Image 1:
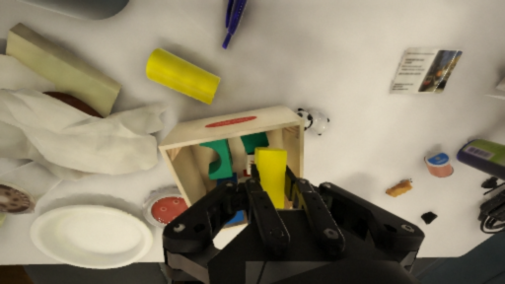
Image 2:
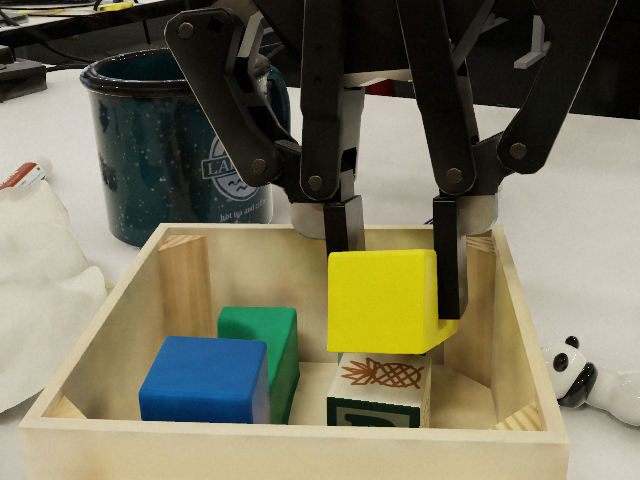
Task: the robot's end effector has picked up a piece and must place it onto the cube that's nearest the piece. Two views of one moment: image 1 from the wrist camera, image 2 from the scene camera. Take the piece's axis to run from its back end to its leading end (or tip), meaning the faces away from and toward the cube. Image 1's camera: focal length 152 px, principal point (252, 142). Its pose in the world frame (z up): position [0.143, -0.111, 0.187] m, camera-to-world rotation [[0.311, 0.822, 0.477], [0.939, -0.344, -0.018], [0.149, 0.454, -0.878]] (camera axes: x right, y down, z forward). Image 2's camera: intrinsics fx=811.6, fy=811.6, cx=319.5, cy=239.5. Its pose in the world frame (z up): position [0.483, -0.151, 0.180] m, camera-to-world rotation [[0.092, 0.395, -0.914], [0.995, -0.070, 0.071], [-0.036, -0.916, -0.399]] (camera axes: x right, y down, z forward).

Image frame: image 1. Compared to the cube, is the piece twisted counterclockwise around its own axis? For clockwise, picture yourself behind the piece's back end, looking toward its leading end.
no
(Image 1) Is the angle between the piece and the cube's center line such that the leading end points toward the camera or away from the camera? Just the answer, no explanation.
away
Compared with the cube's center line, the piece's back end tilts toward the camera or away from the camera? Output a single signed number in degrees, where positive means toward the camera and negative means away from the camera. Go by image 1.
24
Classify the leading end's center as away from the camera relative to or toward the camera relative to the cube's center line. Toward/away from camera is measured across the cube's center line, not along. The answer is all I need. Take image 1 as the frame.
away
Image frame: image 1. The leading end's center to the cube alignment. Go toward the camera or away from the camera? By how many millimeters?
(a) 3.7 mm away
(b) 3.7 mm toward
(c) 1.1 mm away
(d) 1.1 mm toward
b
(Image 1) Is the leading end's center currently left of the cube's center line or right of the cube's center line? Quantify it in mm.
right, 5.0 mm
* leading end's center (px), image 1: (266, 172)
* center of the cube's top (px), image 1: (259, 164)
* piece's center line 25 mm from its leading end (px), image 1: (269, 178)
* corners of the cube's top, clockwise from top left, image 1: (247, 154), (272, 153), (270, 173), (246, 175)
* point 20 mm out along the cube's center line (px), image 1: (262, 174)
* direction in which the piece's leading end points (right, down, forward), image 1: [-0.06, -0.06, 1.00]
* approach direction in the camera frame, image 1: [-0.15, -0.45, 0.88]
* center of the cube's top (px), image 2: (380, 374)
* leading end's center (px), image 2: (397, 341)
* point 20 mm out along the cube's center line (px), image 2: (380, 321)
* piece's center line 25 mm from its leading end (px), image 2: (396, 262)
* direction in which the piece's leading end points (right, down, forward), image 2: [0.02, 1.00, -0.01]
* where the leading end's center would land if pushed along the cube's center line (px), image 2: (397, 380)
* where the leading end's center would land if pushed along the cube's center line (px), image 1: (263, 165)
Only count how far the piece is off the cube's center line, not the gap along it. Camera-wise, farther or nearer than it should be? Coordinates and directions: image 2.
Nearer
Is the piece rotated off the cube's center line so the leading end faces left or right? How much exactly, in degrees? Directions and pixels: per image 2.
right, 1 deg
